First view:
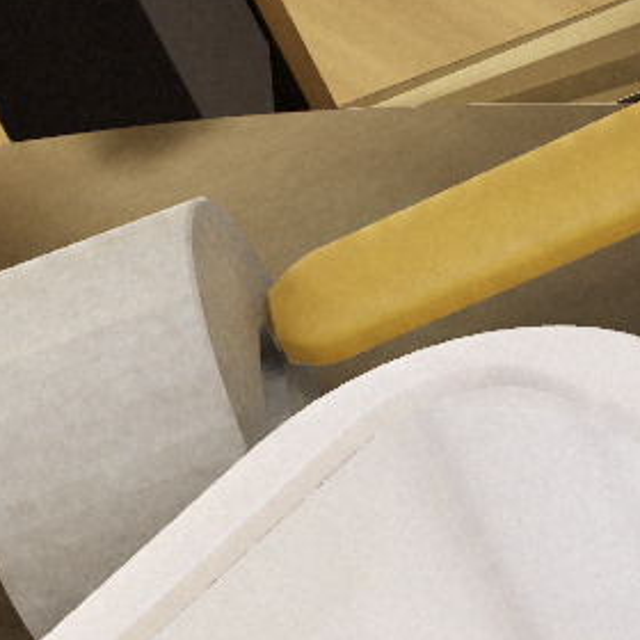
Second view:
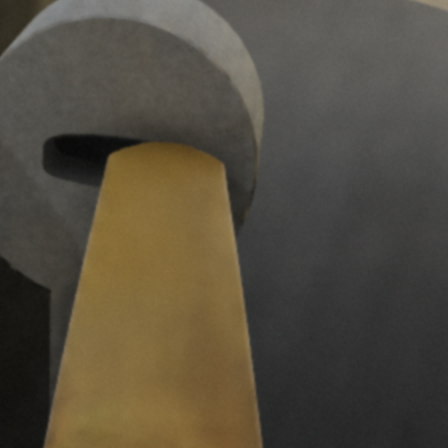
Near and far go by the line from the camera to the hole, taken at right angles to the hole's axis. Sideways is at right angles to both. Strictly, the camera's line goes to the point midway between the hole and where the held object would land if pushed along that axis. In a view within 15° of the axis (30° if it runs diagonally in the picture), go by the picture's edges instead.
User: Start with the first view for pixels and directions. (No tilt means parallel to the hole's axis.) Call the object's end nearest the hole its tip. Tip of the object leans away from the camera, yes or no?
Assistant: No

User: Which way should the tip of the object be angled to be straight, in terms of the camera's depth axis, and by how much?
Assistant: Away from the camera, 3°

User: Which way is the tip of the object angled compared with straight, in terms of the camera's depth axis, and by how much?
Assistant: Toward the camera, 3°

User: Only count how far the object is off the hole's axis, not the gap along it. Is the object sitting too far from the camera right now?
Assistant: Yes

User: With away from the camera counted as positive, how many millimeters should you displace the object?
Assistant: -6.9 mm

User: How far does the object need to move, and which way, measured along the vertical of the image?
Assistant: 7.7 mm toward the bottom

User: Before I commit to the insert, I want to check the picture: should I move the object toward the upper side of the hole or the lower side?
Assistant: Move it toward the lower side in the picture.

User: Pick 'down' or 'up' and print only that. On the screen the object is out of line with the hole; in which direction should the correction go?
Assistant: down

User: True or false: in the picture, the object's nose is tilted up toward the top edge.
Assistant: False

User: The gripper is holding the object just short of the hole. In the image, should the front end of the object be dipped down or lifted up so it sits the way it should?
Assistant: up

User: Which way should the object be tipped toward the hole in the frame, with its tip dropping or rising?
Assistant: rising
